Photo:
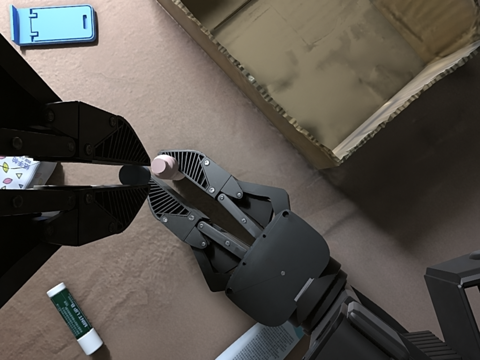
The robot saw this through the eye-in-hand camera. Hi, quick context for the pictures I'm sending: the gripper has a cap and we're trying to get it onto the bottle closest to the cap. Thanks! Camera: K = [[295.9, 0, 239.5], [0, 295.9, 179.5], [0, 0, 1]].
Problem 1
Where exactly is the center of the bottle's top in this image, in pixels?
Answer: (158, 165)
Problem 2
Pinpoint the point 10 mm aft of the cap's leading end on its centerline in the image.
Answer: (132, 175)
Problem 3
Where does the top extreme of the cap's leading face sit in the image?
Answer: (143, 164)
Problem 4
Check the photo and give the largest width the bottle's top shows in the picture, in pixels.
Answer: 15 px
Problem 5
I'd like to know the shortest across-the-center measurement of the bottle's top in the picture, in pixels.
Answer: 15 px
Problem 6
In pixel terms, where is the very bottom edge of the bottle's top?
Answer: (157, 173)
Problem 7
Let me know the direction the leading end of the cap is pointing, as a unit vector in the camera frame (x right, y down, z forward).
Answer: [0.25, 0.01, 0.97]
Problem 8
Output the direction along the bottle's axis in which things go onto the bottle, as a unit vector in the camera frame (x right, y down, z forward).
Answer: [0.00, 0.01, 1.00]
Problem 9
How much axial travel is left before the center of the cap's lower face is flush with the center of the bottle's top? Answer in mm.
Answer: Hard to tell from this far: probably 15 to 40 mm. A closer look would help.
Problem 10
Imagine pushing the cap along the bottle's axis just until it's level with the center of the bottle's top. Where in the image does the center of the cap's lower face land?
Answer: (153, 176)
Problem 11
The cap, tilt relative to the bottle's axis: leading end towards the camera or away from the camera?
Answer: Towards
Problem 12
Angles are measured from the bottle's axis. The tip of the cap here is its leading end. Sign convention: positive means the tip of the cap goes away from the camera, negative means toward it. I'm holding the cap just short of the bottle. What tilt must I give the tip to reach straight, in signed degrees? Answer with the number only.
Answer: 14
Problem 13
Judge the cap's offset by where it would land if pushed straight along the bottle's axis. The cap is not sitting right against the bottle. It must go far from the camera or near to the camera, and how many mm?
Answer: Near to the camera, by 2.5 mm.
